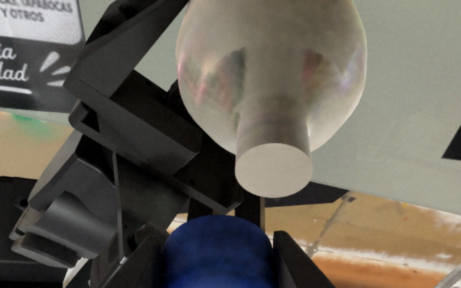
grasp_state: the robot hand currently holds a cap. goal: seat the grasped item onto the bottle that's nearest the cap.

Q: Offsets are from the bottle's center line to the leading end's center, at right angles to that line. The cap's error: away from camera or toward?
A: Toward the camera.

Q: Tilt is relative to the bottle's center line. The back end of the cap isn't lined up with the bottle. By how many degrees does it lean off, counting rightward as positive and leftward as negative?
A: +5°

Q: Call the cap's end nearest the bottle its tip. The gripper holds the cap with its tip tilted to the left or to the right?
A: The tip is tilted to the left.

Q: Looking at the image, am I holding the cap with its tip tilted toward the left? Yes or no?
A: Yes

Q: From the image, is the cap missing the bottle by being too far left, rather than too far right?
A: Yes

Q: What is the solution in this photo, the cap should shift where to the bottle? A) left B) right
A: B

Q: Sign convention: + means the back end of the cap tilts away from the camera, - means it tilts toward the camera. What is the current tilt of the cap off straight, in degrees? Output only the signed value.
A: -11

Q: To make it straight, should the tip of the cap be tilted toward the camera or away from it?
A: The tip should be tilted 11° toward the camera.
